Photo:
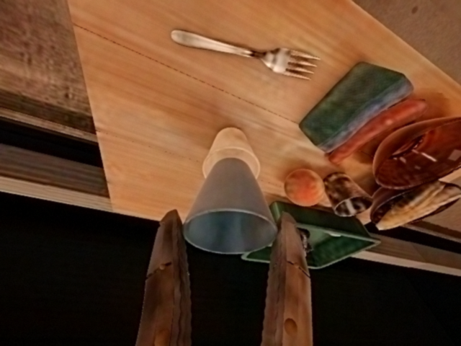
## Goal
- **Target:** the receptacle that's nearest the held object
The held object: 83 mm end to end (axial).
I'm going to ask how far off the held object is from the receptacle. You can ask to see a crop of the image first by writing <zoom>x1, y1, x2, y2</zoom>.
<zoom>140, 50, 340, 250</zoom>
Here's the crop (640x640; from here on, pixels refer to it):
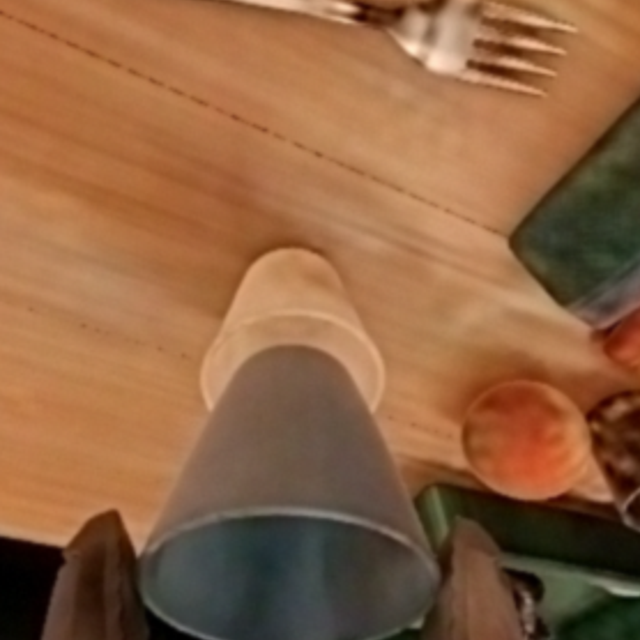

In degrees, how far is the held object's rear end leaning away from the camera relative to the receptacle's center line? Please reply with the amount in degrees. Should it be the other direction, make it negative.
0

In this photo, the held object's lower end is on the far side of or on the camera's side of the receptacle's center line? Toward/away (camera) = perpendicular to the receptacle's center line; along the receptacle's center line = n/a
Camera's side

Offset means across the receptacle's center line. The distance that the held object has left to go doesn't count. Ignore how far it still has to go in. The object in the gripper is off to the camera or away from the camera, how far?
To the camera, 28 mm.
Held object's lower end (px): x=292, y=390
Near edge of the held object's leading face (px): x=292, y=341
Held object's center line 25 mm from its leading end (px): x=291, y=437
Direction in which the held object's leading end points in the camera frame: [0.02, -0.68, 0.74]
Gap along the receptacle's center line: 32 mm
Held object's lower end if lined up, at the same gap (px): x=292, y=438
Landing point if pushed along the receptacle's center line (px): x=292, y=342
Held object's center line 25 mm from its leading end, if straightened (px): x=292, y=437
